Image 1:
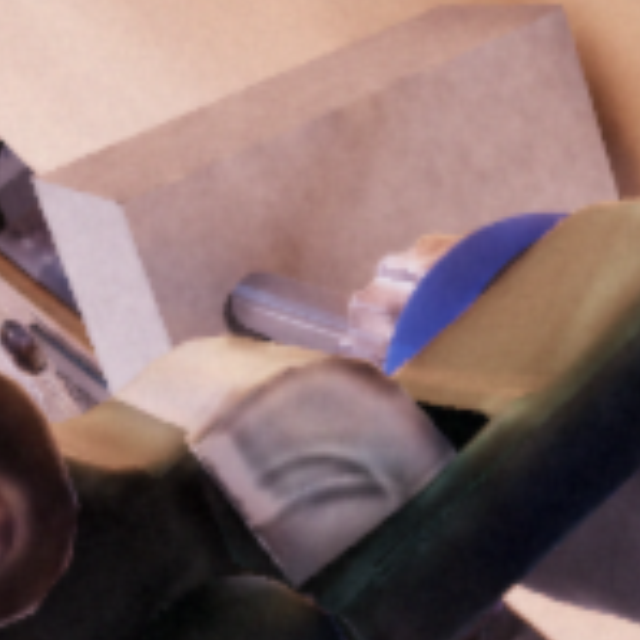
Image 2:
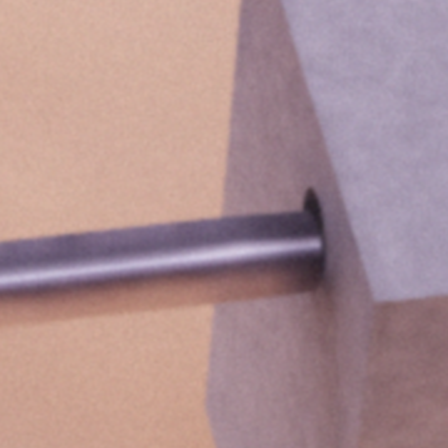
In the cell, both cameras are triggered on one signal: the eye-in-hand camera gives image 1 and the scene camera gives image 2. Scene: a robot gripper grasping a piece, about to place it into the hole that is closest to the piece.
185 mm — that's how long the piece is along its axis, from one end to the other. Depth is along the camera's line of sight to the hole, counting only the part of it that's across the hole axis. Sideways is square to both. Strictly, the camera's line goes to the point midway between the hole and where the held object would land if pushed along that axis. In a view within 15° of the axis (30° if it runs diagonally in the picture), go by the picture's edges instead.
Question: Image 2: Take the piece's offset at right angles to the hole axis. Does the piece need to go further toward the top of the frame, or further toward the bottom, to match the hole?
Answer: Further toward the top
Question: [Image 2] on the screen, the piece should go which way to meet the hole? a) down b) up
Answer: b
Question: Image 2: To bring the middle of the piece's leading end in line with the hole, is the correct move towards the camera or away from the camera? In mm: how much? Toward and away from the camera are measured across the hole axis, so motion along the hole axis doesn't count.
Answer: 1 mm away
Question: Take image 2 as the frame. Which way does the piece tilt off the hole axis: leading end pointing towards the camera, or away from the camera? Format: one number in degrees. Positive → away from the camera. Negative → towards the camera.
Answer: 6
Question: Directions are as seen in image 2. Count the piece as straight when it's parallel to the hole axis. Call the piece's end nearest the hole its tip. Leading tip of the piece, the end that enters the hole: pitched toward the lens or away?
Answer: Away
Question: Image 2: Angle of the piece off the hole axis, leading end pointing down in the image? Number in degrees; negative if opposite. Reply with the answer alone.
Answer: 1
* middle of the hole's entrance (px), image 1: (255, 311)
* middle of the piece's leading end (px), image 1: (259, 300)
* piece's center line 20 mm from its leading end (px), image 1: (318, 321)
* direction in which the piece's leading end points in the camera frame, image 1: [-0.36, 0.04, 0.93]
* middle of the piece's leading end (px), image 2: (309, 251)
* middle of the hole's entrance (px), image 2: (314, 234)
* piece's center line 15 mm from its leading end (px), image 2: (157, 266)
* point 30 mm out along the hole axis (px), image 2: (1, 269)
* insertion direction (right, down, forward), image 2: [0.98, -0.11, 0.16]
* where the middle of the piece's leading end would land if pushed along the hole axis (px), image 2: (317, 250)
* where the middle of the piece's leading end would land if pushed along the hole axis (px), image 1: (256, 299)
